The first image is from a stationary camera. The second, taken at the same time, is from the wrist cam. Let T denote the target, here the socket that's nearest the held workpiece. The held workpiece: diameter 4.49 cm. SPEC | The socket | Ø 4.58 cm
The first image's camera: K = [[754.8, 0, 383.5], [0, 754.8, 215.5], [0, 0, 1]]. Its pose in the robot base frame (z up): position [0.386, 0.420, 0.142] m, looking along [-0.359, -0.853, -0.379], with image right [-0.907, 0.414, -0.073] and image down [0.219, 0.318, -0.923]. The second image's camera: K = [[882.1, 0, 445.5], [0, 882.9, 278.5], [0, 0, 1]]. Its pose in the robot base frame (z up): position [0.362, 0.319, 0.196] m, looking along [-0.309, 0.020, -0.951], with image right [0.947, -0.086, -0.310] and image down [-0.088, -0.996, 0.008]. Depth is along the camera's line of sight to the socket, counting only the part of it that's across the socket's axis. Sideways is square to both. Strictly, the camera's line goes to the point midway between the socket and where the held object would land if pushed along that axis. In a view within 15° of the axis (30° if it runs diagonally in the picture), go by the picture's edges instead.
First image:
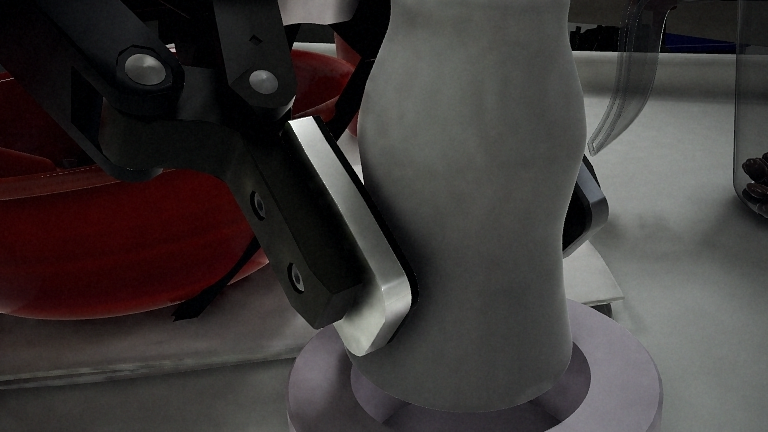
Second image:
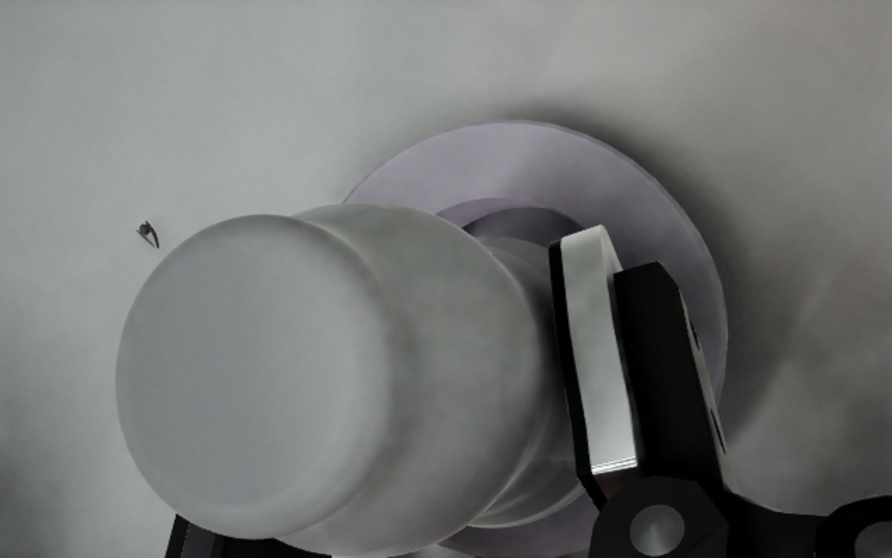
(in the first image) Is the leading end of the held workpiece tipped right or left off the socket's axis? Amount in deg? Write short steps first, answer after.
Leading end at (456, 334)
50 mm back along its center line: (472, 93)
If it were straight, that would be at (445, 86)
The difference has a component of 26.7 px right
At about 5.89 px/mm, that's 26.7 / 5.89 = 4.5 mm
Its rear end leans asin(4.5 / 50) = 5° that way, so its leading end points left
=> Left, 5°
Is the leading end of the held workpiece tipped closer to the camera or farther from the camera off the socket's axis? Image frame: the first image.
Farther
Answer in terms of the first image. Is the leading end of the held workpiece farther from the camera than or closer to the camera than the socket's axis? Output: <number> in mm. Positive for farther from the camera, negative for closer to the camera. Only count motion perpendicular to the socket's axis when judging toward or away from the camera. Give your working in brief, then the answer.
The first image: leading end at (456, 334), socket at (468, 367)
The second image: leading end at (487, 379), socket at (495, 340)
Let g be the gap along the axis, d the offset away from the first image's camera, and s the offset to the right in the first image
s ≈ -2.2 mm
In the first image it looks 6.4 mm out along the axis: 0.83 g + 0.56 d = 6.4
In the second image it looks 5.6 mm across the axis (down is positive): 0.76 d - 0.65 s = 5.6
Solving: g = 4.0 mm, d = 5.5 mm
=> 5.5
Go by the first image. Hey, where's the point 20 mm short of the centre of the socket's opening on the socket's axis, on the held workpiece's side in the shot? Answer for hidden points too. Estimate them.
(465, 275)
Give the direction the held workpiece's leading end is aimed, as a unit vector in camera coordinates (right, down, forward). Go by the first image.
[-0.01, 0.88, 0.47]
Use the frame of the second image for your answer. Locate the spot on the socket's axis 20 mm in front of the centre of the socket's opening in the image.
(458, 350)
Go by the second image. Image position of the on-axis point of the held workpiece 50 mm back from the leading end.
(339, 375)
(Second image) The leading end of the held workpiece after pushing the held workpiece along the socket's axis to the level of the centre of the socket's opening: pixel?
(493, 376)
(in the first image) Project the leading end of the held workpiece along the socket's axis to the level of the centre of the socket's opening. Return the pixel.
(456, 352)
